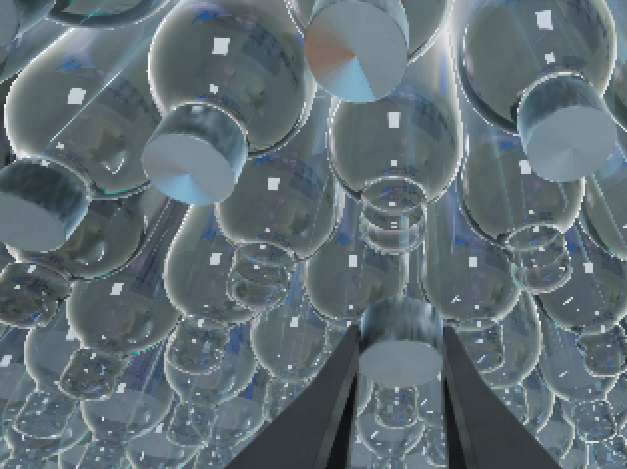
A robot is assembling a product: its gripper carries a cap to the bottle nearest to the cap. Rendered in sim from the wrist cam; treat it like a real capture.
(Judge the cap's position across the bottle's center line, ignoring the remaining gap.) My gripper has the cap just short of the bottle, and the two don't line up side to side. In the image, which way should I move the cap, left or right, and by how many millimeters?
Left, 4 mm
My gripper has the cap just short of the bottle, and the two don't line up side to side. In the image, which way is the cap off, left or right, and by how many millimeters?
Right, 4 mm
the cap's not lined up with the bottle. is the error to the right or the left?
to the right
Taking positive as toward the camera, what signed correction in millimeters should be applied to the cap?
+13 mm
